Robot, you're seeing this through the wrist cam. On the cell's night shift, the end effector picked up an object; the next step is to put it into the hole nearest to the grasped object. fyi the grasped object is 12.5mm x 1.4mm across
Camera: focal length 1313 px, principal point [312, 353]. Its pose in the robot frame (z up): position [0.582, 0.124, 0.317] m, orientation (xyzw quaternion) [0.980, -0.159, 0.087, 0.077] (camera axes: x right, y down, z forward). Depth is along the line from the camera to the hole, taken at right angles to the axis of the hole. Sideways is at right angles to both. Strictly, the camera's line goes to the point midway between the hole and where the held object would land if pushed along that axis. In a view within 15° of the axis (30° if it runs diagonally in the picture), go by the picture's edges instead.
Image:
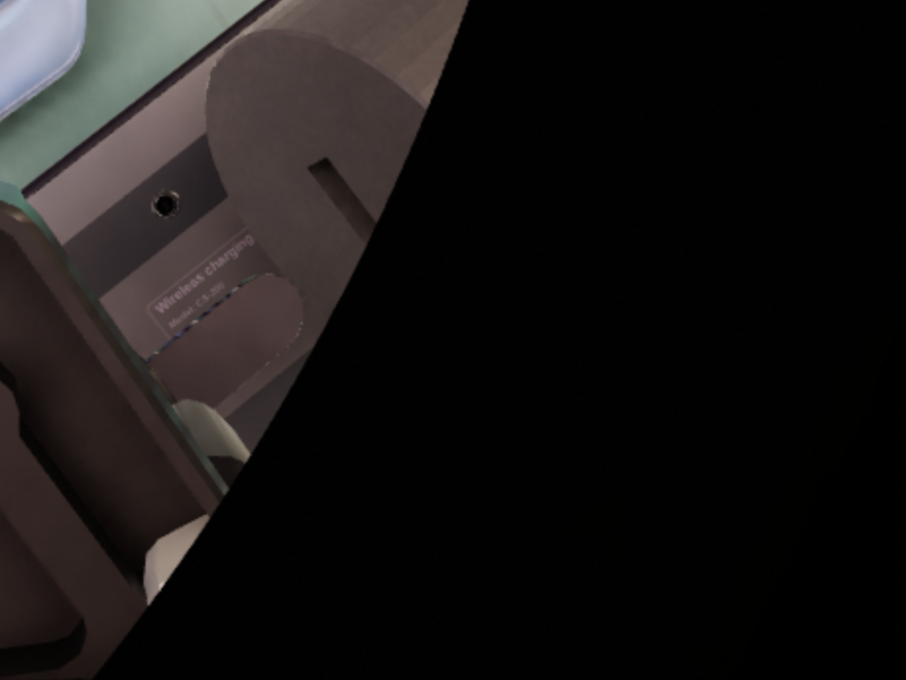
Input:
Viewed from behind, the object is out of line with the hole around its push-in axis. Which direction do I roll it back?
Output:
Counterclockwise
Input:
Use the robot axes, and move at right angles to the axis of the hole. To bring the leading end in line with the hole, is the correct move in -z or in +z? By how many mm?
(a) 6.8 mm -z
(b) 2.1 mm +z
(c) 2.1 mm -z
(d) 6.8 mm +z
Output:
b
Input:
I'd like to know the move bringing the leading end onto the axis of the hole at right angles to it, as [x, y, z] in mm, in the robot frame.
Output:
[-0.6, 4.4, 2.1]
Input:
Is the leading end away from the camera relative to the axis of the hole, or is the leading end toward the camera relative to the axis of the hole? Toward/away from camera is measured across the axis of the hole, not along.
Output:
Away
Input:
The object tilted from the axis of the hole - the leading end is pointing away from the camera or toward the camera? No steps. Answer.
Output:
Toward
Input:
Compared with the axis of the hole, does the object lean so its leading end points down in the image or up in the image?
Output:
Down
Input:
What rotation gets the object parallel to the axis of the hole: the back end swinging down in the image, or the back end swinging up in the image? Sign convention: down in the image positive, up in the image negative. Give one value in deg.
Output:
4
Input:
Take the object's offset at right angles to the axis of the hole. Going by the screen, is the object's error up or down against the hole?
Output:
The error is down on the screen.
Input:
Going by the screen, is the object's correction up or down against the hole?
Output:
The correction is up on the screen.
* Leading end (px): [294, 290]
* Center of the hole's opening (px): [349, 205]
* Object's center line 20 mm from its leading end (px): [201, 367]
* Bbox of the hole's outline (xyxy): [306, 156, 392, 252]
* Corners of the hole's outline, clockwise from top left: [306, 167], [326, 156], [392, 243], [371, 252]
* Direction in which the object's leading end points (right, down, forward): [0.70, -0.60, 0.39]
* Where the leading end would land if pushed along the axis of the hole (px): [358, 230]
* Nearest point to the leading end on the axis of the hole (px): [284, 265]
